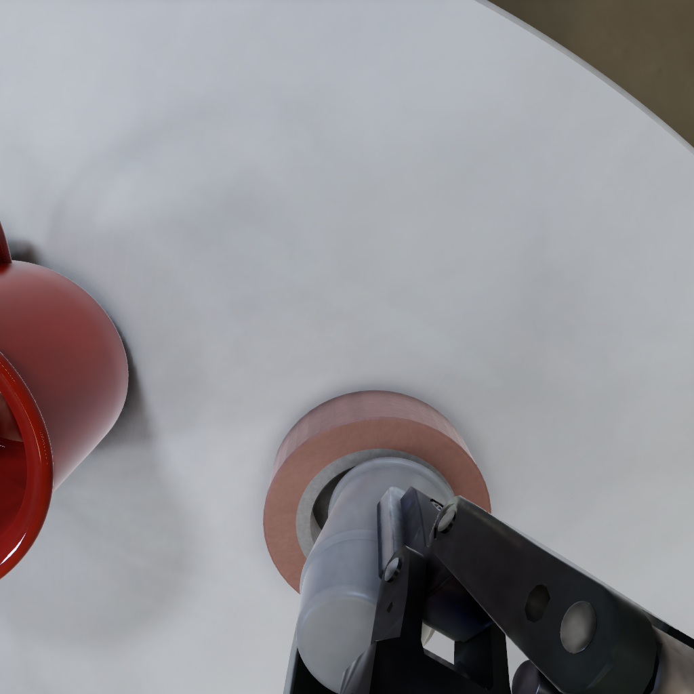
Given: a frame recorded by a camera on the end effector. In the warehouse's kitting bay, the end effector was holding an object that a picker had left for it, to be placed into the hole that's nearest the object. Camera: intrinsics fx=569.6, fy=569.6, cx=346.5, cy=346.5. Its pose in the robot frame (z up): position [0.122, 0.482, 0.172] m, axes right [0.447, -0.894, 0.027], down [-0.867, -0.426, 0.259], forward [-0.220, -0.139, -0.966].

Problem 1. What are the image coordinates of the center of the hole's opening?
(377, 523)
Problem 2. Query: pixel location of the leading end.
(393, 519)
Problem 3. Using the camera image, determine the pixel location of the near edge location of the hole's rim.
(367, 463)
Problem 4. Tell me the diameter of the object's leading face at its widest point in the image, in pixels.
133
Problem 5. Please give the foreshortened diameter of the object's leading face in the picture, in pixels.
121
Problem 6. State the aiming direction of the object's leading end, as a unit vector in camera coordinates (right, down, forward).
[0.22, -0.13, 0.97]
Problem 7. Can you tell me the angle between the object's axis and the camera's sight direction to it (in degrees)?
25.4
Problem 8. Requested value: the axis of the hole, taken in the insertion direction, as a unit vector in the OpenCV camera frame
[-0.03, -0.26, 0.97]
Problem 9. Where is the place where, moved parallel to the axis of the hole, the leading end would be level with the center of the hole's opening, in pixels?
(391, 508)
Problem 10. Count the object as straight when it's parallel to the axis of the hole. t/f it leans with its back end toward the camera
true
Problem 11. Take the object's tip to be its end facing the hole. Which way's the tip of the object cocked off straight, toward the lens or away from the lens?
Away
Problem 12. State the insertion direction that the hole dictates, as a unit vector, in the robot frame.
[0.00, 0.00, -1.00]
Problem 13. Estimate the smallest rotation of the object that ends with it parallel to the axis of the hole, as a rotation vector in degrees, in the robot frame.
[16, 0, 0]
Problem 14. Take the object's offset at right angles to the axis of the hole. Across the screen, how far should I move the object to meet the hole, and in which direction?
6 mm to the left
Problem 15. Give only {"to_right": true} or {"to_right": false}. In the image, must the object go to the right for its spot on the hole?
{"to_right": false}
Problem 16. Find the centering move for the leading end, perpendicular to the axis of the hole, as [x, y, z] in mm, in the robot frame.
[-7.8, 1.7, 0.0]
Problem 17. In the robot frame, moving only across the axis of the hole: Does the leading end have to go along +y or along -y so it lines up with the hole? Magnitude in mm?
2 mm +y
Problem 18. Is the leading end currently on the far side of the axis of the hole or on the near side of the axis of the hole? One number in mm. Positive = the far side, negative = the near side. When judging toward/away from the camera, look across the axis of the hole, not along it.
-5
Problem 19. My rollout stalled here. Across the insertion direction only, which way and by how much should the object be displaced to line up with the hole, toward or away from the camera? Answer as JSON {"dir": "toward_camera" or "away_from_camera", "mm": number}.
{"dir": "away_from_camera", "mm": 5}
